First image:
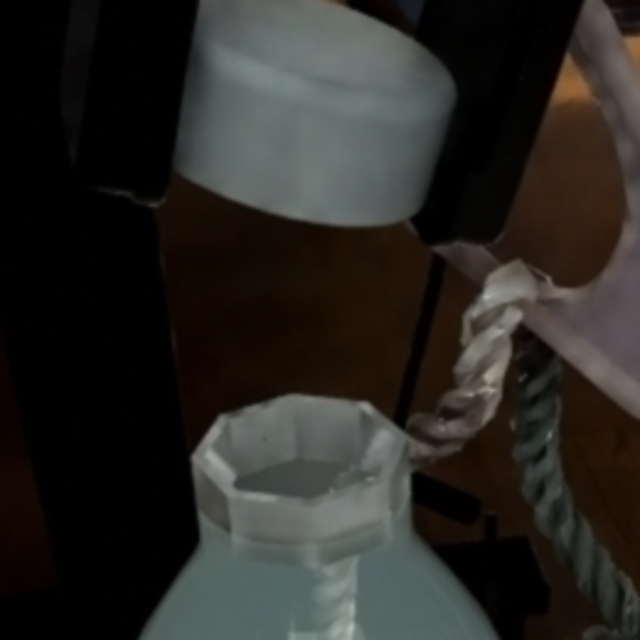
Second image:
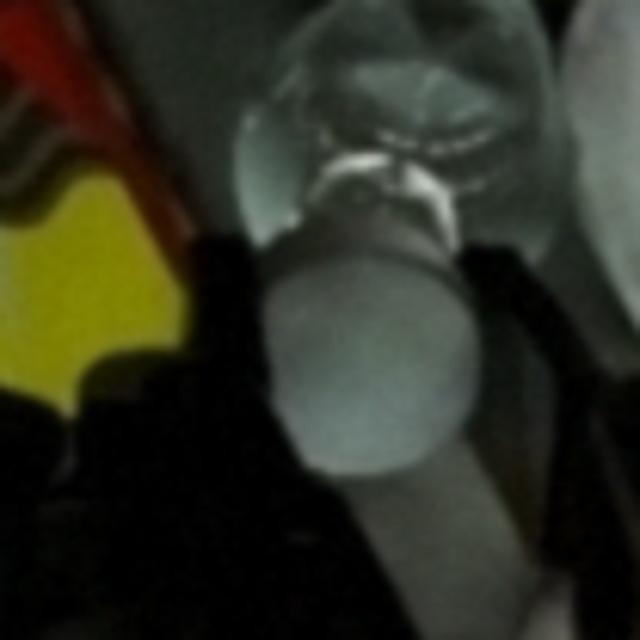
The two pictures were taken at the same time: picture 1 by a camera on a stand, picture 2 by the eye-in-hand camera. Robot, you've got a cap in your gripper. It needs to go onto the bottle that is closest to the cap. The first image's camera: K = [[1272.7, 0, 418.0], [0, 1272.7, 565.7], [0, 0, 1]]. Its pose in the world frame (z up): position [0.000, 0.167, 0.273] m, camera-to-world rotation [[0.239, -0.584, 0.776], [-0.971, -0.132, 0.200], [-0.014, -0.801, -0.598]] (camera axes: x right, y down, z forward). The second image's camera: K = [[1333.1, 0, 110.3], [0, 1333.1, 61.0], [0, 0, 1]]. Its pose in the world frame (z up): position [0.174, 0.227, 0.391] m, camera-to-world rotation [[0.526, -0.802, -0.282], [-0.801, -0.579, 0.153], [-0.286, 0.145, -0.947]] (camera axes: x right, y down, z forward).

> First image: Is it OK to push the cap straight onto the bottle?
Not yet. Swing the cap's back end 18 deg left and 3 deg away from the camera, pivoting on its leading end. Then push it straight on.
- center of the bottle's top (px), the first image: x=300, y=446
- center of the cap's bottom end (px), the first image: x=280, y=155
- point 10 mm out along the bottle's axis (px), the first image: x=294, y=367
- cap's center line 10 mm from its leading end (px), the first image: x=305, y=53
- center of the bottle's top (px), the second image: x=370, y=243
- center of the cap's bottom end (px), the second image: x=345, y=321
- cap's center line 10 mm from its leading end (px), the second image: x=360, y=359
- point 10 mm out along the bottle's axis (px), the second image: x=363, y=263
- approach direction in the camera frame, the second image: [0.29, -0.15, 0.95]
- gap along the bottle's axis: 33.3 mm
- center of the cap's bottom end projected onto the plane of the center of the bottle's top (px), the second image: x=372, y=246
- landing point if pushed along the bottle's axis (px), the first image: x=303, y=447

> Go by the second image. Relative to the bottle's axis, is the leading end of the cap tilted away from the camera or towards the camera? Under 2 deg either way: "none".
none
